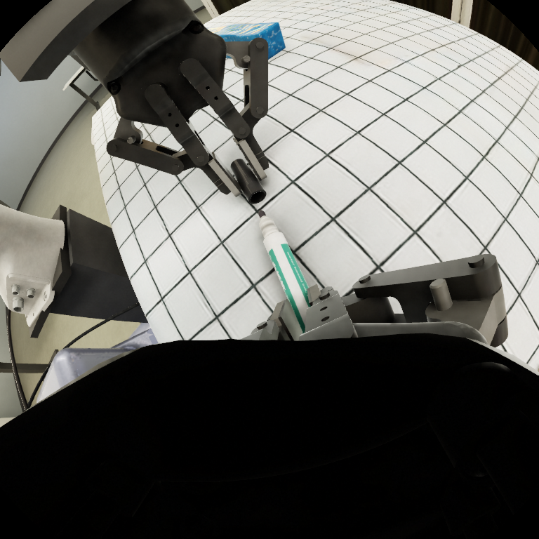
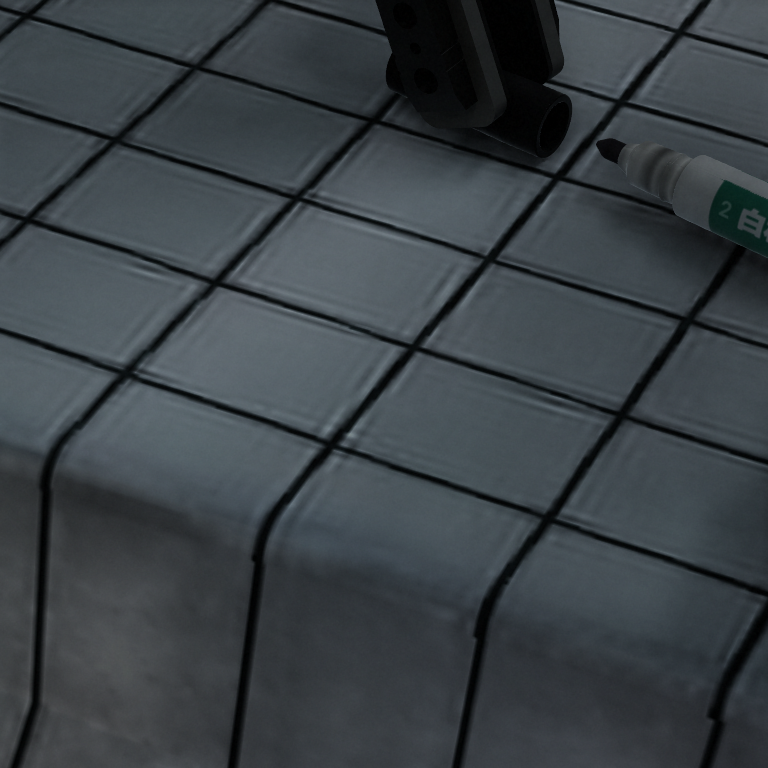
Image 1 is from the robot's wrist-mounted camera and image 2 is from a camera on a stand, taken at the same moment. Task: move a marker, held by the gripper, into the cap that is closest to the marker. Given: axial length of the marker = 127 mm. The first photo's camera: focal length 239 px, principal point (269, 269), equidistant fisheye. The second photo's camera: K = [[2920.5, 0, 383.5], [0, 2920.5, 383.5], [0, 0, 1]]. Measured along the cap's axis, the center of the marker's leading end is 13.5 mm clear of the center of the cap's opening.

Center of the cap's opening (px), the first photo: (257, 197)
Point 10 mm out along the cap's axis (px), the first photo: (262, 206)
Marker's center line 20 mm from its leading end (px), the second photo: (669, 175)
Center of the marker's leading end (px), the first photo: (260, 210)
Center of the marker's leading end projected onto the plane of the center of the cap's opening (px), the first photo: (252, 197)
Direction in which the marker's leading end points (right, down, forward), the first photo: [-0.37, -0.86, 0.35]
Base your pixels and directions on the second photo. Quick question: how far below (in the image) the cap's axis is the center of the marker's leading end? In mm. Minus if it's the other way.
-0.4
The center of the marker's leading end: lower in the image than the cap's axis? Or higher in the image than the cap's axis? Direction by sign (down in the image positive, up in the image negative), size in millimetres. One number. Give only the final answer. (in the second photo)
-0.4
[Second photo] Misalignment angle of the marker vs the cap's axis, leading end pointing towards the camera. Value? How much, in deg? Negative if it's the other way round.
-4
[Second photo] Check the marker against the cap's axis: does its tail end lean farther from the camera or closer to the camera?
Closer
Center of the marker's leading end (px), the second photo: (597, 143)
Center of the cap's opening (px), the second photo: (554, 126)
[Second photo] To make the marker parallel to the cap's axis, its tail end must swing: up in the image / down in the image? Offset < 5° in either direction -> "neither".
neither
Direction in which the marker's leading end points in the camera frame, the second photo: [-0.77, -0.40, 0.50]
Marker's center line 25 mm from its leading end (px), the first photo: (272, 236)
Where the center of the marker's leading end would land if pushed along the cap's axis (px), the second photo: (547, 122)
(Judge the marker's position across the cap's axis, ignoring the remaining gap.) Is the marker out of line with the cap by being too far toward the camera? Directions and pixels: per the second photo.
Yes
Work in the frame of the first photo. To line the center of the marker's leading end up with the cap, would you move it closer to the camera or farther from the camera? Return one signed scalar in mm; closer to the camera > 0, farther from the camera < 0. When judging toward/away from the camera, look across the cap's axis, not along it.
-2.6
